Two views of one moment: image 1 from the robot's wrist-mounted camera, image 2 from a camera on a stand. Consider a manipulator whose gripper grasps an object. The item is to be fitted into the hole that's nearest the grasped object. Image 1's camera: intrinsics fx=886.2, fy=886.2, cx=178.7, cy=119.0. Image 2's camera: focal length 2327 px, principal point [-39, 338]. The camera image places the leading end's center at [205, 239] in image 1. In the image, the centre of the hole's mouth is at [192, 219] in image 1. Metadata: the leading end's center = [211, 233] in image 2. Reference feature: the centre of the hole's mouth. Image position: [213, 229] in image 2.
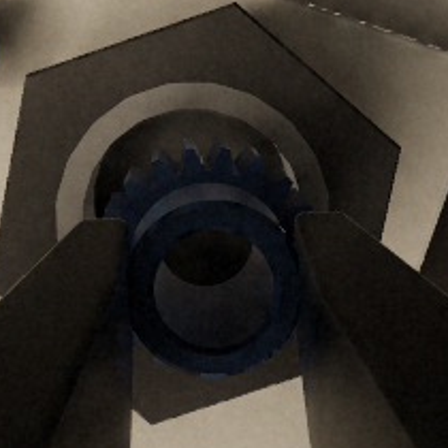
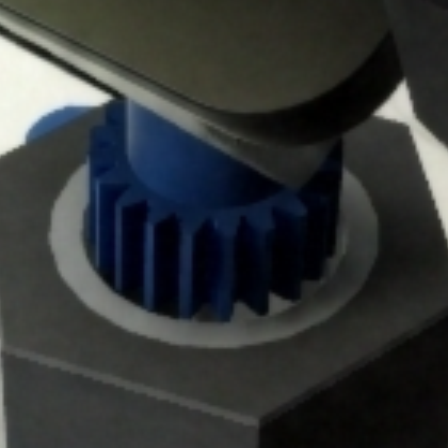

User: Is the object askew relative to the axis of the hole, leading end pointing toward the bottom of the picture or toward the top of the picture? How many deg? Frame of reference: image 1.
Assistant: Down, 0.1 degrees
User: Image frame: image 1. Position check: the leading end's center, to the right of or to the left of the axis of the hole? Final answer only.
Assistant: Right
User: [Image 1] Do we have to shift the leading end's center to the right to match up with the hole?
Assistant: No
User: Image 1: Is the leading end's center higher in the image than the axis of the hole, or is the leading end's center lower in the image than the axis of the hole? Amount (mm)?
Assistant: Lower, 1.9 mm
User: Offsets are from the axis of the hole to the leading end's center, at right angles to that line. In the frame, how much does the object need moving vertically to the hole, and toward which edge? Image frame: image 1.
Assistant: 1.9 mm, toward the top edge
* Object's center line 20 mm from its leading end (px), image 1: [214, 289]
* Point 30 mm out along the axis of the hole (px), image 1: [195, 295]
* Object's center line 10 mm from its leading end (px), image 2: [215, 150]
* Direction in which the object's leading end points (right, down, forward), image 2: [0.04, 0.69, 0.72]
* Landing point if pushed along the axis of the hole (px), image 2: [211, 246]
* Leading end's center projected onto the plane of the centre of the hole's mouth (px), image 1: [205, 236]
